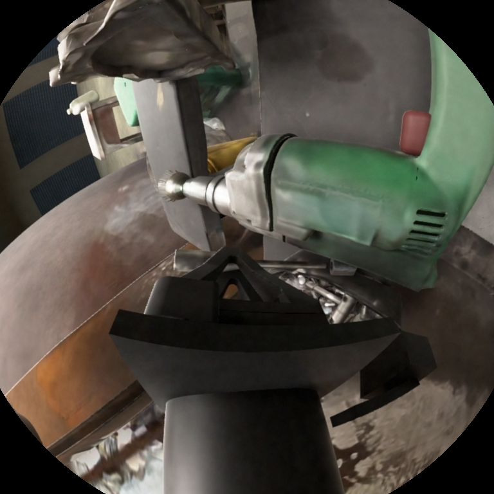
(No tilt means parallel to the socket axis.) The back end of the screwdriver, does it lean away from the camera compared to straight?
No

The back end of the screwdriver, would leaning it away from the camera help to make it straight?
Yes
